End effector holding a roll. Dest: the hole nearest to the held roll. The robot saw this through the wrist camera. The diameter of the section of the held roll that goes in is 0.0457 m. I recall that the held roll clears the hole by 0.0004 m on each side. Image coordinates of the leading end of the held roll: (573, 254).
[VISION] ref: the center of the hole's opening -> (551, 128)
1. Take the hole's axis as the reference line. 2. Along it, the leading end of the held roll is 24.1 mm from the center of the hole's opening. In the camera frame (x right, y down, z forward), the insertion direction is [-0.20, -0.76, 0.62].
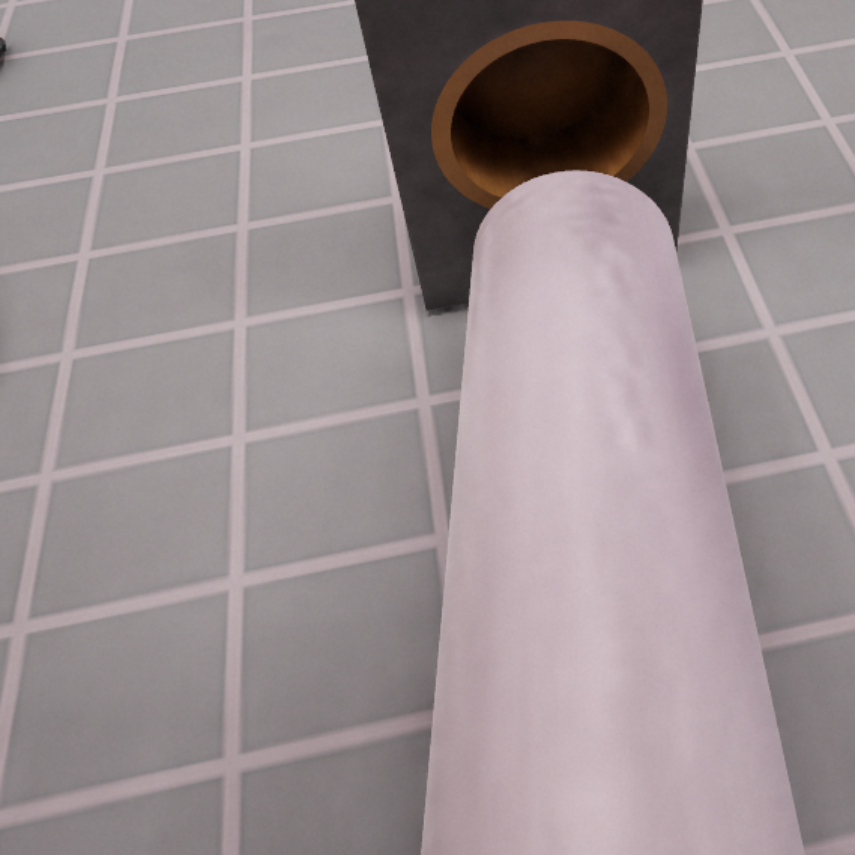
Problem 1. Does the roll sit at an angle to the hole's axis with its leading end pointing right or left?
right

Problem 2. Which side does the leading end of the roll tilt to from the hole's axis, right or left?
right

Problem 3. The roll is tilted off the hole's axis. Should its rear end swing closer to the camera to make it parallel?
no

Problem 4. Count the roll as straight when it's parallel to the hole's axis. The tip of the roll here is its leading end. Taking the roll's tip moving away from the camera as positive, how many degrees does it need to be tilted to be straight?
-13°

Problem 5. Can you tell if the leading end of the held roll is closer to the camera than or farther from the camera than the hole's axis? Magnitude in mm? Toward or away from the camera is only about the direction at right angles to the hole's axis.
17 mm farther

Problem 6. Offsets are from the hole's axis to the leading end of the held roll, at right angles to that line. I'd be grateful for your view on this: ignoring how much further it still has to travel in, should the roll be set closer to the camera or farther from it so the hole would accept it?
closer

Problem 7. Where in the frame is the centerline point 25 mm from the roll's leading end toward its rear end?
(578, 324)

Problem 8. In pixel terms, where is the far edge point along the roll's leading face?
(593, 327)

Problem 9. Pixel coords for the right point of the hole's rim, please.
(648, 98)

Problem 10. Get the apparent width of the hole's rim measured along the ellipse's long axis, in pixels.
202

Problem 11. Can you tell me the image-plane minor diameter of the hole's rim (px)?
158

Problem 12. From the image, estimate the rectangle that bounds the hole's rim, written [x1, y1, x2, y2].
[451, 39, 649, 203]

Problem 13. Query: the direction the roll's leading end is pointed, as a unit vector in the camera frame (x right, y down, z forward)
[-0.03, -0.64, 0.77]

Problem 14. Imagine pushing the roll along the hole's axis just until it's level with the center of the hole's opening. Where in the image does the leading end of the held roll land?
(553, 184)
